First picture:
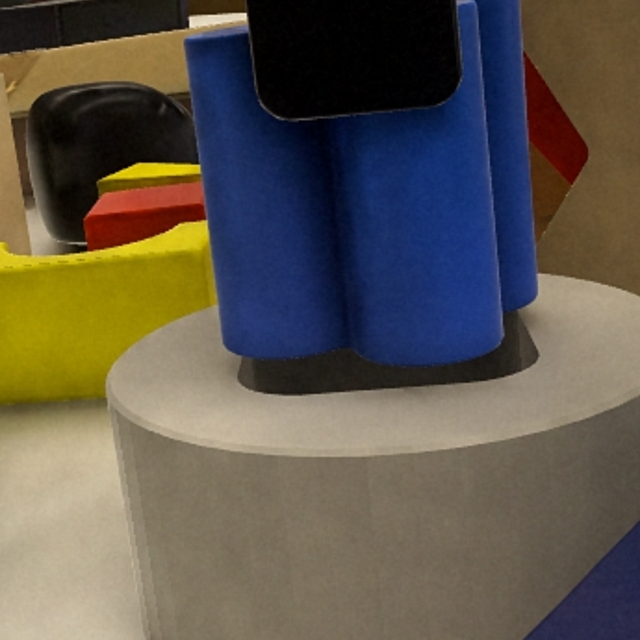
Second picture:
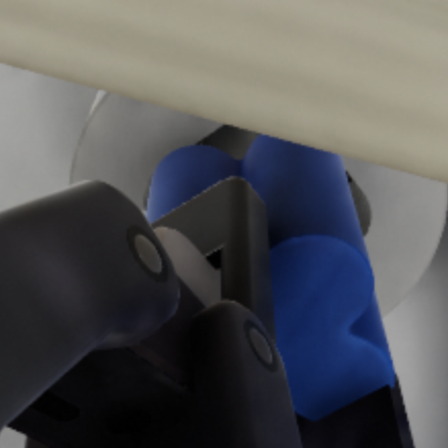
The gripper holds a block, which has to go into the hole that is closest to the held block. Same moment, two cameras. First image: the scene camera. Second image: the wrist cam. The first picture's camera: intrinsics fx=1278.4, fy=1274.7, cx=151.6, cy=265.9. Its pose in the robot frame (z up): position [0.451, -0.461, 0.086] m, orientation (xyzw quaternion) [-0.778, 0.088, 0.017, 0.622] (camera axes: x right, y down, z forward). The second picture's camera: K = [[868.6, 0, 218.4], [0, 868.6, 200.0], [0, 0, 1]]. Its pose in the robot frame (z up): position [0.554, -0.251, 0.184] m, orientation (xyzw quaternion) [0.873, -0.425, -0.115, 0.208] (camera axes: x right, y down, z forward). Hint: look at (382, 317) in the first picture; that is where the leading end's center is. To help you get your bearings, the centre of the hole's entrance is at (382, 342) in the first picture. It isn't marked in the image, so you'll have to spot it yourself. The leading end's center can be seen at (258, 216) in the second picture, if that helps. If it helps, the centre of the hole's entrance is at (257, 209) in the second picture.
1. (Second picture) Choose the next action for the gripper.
Twist the block 22° counterclockwise, as seen from its tail end. Then push it straight in.
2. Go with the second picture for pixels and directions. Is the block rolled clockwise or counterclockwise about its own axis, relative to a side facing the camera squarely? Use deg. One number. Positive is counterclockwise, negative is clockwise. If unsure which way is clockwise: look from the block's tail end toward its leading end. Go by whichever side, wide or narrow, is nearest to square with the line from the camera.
11
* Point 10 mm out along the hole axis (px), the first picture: (375, 269)
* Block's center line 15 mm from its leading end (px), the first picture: (371, 207)
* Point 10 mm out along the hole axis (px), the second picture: (258, 235)
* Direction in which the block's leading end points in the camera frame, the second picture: [0.01, -0.48, 0.88]
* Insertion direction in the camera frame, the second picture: [0.02, -0.46, 0.89]
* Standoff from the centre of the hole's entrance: 3 mm
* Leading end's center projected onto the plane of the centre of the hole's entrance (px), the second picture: (257, 208)
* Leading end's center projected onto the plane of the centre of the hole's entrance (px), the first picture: (384, 341)
